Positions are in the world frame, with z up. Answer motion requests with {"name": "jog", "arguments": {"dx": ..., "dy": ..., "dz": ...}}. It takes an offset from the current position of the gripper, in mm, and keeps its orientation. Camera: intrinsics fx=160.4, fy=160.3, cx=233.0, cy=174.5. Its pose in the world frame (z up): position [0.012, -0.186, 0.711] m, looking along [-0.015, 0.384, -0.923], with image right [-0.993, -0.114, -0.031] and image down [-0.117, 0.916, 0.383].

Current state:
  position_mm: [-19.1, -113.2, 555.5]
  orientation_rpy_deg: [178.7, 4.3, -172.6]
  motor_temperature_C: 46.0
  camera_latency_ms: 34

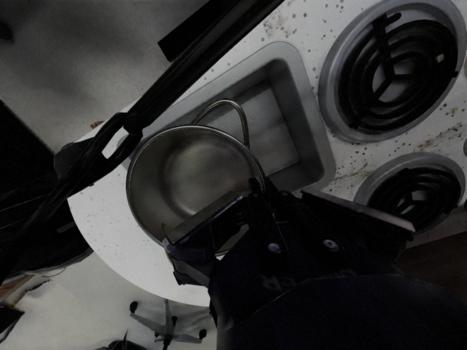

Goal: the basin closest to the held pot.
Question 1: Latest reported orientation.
[178.7, 4.3, -172.6]
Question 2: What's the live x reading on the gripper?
-19.1
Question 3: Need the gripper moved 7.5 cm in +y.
{"name": "jog", "arguments": {"dx": 0.0, "dy": 75.0, "dz": 0.0}}
